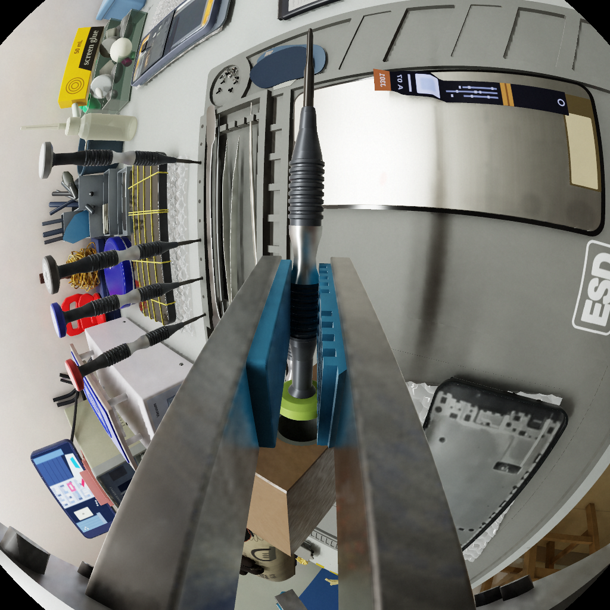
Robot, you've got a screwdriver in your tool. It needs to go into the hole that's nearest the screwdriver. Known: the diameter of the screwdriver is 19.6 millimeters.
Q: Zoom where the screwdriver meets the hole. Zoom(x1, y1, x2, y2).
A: zoom(140, 190, 490, 540)
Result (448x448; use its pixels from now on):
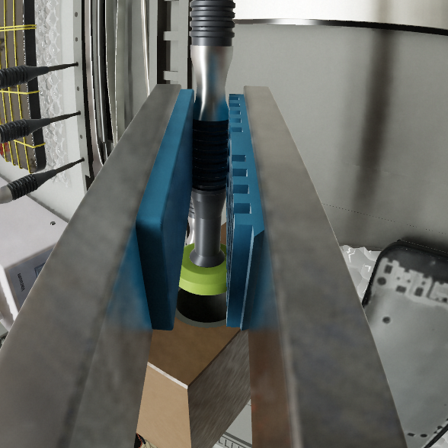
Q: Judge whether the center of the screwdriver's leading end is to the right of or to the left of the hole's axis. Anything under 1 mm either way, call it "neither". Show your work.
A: Leading end at [206, 273], hole at [207, 300]
Gap along the axis ≈ 17.8 mm
Pushed straight in, it lands at [206, 319]
Its miss has a component of 0.4 px left
Scale that way ≈ 3.25 px/mm
Offset = 0.4 / 3.25 = 0.1 mm
=> neither
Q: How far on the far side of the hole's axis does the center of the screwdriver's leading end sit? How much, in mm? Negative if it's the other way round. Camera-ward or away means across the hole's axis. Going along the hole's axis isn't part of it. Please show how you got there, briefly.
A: Leading end at [206, 273], hole at [207, 300]
Gap along the axis ≈ 17.8 mm
Pushed straight in, it lands at [206, 319]
Its miss has a component of 18.9 px to the near side
Scale that way ≈ 2.16 px/mm
Offset = 18.9 / 2.16 = 8.7 mm
=> -8.7
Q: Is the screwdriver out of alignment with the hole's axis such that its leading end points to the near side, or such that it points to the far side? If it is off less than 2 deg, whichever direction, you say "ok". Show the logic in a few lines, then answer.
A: If it were straight, the screwdriver would be seen about 52° from end-on
It's seen about 51° from end-on
Its back end leans 52 - 51 = 1° to the near side, so its leading end points to the far side
=> ok
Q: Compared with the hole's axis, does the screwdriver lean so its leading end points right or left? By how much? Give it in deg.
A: Left, 1 deg
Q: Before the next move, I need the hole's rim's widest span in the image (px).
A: 65 px
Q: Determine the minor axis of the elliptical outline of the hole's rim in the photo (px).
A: 42 px
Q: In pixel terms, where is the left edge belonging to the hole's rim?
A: [174, 299]
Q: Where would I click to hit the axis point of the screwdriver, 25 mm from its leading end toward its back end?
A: [208, 191]
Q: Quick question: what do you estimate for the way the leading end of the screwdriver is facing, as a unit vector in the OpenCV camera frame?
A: [-0.02, 0.95, 0.31]
